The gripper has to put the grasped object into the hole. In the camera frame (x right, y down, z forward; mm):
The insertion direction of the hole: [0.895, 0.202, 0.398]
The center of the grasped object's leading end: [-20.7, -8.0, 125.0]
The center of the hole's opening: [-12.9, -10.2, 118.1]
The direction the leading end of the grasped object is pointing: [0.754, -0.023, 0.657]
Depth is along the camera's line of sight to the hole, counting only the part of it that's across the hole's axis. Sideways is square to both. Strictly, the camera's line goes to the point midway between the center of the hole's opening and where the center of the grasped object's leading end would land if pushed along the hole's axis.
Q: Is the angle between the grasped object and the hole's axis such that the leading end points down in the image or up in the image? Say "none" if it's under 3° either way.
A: Up

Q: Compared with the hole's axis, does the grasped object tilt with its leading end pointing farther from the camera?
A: Yes

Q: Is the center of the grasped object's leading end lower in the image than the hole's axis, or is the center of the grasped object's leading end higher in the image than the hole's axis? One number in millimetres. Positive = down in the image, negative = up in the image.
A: 4.3

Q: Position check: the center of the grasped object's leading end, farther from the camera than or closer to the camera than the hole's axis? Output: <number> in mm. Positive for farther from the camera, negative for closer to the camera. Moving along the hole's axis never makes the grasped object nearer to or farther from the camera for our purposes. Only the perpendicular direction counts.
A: 9.0
